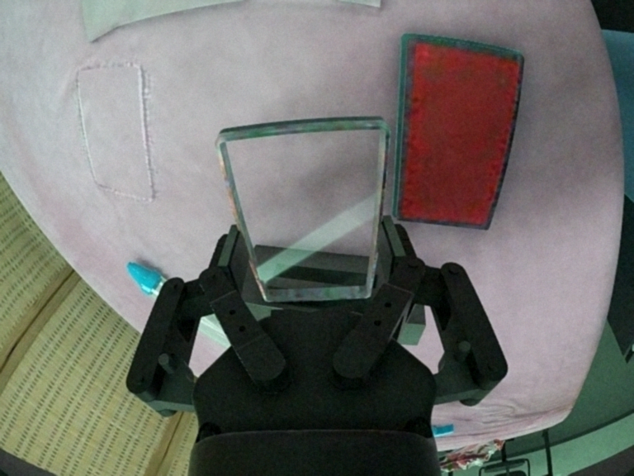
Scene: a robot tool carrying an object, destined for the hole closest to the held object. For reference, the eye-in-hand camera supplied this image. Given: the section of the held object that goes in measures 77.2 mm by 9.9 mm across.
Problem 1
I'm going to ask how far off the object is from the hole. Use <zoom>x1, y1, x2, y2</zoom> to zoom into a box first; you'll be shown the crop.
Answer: <zoom>220, 50, 520, 350</zoom>
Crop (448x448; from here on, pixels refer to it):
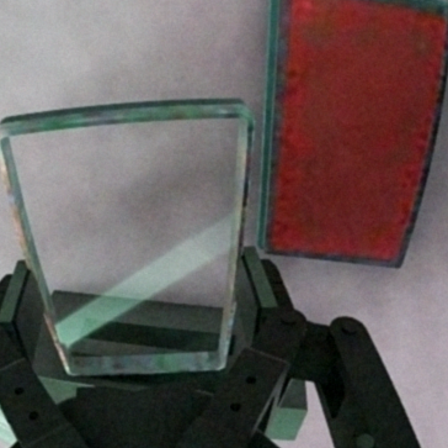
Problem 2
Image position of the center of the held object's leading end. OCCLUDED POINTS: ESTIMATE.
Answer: (145, 365)
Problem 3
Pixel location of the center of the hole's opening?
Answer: (148, 373)
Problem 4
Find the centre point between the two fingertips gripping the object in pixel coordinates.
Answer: (136, 268)
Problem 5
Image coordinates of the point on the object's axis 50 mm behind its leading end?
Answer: (143, 295)
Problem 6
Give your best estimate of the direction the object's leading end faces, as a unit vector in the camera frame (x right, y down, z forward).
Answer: [0.02, 0.71, 0.71]
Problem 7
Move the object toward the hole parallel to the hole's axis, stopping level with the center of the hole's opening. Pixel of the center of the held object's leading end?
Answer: (145, 368)
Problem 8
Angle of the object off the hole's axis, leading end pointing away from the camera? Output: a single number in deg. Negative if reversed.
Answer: +7
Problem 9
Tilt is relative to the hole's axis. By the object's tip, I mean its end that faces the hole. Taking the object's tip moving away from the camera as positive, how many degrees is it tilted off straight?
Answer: 7°
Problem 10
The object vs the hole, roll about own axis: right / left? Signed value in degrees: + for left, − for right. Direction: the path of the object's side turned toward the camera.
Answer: -12
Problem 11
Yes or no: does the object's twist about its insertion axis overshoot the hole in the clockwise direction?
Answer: No
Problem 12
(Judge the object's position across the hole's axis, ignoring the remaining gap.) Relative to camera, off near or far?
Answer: Far
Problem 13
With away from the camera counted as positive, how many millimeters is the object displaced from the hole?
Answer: 3.3 mm
